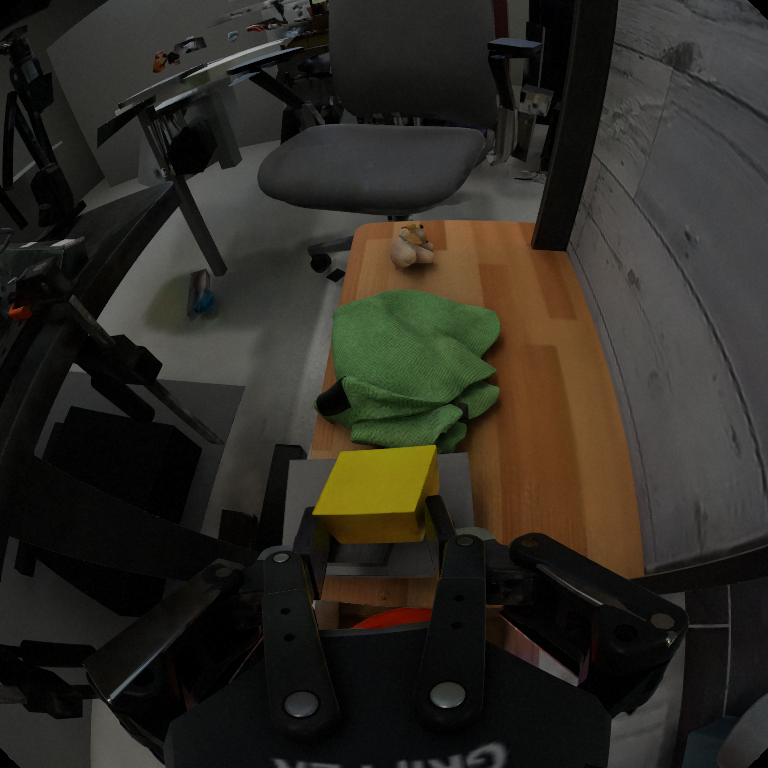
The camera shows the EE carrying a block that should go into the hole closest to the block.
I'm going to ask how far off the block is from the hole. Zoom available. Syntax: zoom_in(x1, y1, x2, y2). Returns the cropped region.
zoom_in(210, 330, 530, 650)
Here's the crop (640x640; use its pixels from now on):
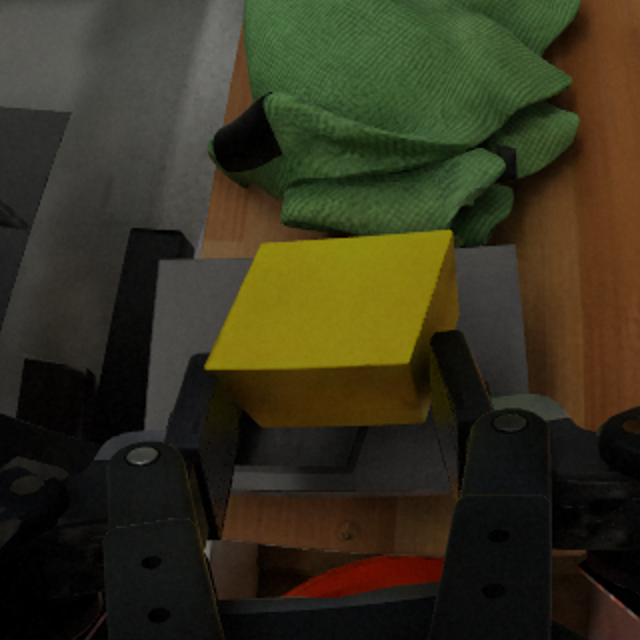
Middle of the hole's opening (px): (287, 413)
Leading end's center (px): (361, 371)
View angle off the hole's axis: 14°
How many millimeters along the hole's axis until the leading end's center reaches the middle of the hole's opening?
Hard to tell from nearly end-on: roughly 10 to 31 mm. A look from the side would settle it.
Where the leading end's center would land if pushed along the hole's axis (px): (369, 387)
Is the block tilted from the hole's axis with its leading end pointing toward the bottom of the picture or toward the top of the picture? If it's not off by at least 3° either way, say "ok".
Down
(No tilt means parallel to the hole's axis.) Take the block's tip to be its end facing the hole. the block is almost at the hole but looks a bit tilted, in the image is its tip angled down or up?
its tip is angled down.
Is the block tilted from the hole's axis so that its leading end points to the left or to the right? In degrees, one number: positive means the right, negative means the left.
3
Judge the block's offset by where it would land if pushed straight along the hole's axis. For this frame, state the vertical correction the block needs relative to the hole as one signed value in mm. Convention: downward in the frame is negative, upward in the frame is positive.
-6.9 mm
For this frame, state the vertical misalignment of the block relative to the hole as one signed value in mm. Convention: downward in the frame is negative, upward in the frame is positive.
+6.9 mm
